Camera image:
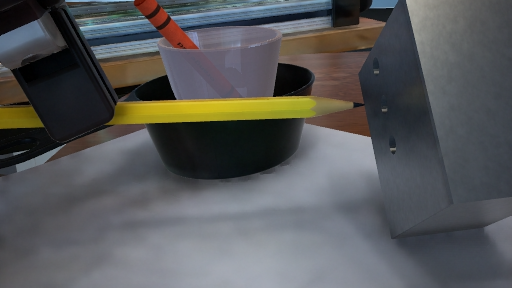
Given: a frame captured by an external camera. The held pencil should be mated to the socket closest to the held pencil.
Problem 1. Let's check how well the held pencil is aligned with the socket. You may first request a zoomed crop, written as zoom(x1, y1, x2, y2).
zoom(290, 50, 440, 200)
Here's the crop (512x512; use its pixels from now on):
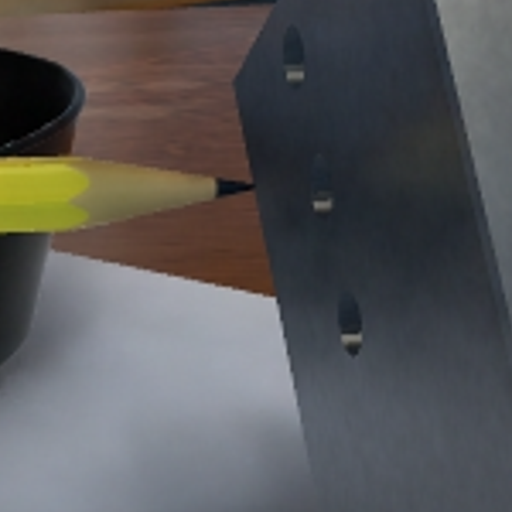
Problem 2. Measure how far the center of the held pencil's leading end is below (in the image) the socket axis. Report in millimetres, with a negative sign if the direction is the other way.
-1
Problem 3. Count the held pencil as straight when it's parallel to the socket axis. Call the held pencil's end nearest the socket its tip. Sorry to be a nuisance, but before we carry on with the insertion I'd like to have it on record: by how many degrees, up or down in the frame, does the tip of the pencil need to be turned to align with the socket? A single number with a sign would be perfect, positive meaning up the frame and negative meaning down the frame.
+3.9°
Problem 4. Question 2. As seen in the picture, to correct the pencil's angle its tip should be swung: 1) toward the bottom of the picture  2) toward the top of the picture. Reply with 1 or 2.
2
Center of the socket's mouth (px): x=321, y=187
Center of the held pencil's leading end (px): x=255, y=186
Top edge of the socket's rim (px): x=318, y=153
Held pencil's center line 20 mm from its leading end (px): x=62, y=193
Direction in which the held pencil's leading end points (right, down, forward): [0.99, -0.04, 0.11]
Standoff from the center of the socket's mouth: 6 mm
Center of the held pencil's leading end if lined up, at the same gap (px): x=261, y=193
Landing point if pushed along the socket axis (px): x=315, y=180
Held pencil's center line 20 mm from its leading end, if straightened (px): x=63, y=206
